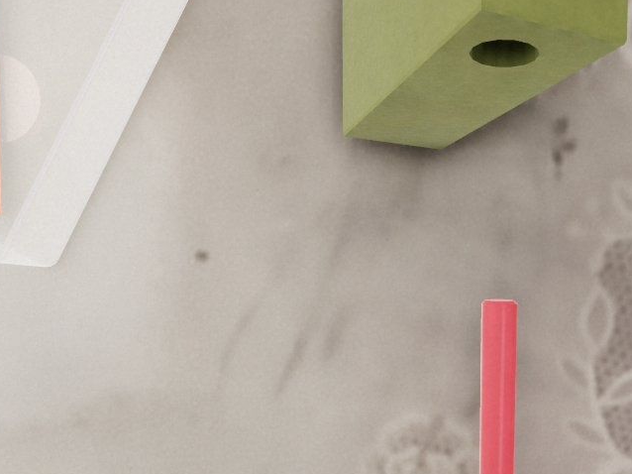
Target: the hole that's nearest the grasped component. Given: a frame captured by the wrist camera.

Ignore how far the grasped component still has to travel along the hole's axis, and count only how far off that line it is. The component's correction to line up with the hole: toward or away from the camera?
Away
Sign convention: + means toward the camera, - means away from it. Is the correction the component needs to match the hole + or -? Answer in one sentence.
The correction is -.
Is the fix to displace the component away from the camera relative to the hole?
Yes
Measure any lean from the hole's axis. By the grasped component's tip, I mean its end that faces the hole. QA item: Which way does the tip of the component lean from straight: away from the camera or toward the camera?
The tip leans 6° toward the camera.
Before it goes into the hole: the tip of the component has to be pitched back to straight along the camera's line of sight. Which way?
Away from the lens
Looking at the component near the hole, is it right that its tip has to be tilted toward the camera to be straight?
No
